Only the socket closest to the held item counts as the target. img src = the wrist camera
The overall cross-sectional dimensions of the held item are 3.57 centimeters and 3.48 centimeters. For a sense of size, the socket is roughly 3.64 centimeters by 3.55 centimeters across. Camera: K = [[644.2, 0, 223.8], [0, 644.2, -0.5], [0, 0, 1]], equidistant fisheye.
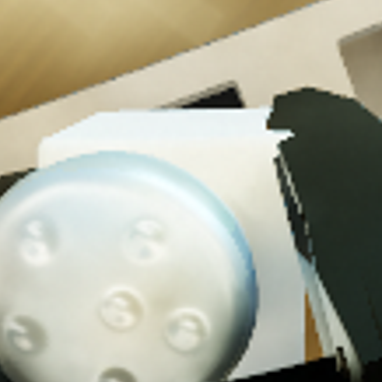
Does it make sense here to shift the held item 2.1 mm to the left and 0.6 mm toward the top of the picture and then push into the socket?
No. Turn the held item 19° anticlockwise, as seen from its back end. Then make that move, and push it straight in.
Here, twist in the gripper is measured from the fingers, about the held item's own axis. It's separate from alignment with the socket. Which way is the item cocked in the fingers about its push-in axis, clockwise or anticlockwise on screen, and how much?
clockwise, 13°
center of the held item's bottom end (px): (189, 202)
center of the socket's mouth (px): (178, 198)
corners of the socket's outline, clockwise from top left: (59, 142), (235, 78), (301, 250), (124, 311)
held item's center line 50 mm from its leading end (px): (167, 269)
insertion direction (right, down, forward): [0.01, 0.18, 0.98]
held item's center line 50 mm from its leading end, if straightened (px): (159, 262)
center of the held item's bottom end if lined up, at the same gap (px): (178, 199)
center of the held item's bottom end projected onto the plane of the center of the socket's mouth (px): (189, 201)
